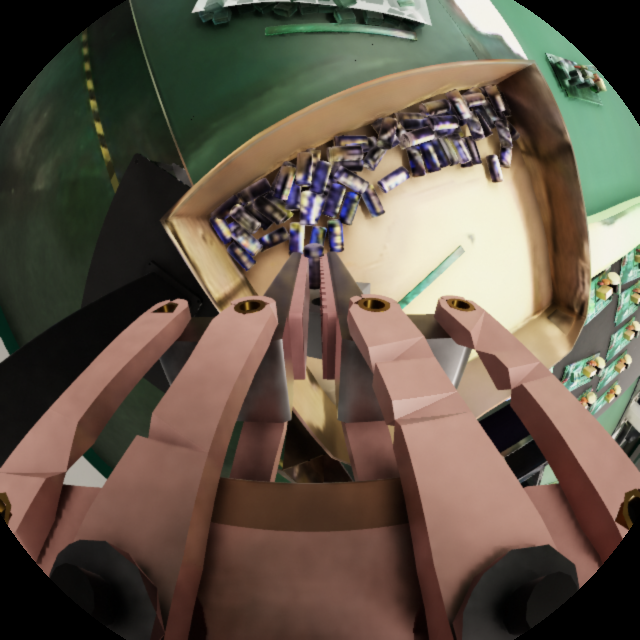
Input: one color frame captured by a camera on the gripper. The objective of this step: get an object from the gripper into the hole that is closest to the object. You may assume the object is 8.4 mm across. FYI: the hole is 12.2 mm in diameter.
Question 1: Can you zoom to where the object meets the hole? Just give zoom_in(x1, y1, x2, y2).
zoom_in(270, 220, 380, 330)
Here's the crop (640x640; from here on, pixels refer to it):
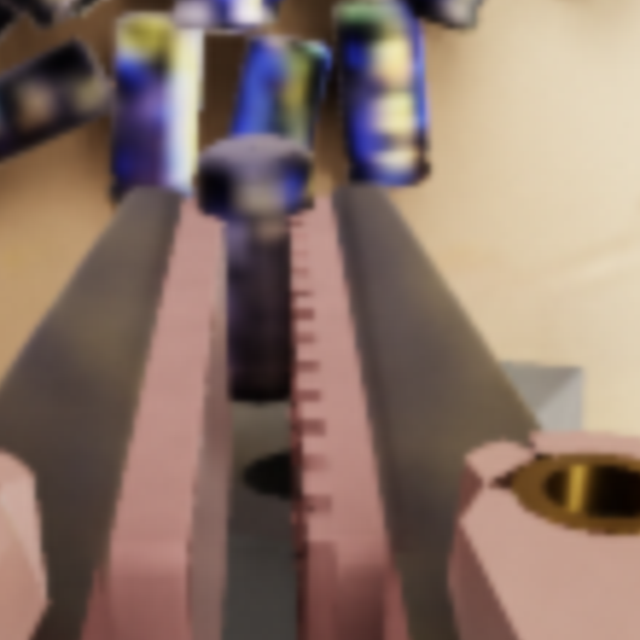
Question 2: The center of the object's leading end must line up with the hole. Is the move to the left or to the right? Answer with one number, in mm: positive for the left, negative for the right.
-4.0
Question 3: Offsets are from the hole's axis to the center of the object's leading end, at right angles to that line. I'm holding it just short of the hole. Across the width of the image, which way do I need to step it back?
To the right.
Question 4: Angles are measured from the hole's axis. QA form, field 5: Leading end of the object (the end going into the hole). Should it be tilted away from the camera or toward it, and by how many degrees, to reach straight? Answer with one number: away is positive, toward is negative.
-10.4°
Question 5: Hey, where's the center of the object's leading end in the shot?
(261, 384)
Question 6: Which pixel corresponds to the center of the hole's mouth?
(320, 471)
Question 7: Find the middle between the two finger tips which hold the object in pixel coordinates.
(258, 330)
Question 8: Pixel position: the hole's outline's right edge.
(399, 467)
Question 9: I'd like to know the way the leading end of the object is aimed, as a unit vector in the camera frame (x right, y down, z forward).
[0.02, 0.83, 0.56]
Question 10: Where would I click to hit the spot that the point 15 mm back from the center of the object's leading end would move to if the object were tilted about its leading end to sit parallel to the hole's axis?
(249, 185)
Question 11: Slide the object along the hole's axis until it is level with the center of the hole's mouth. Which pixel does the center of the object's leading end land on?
(267, 474)
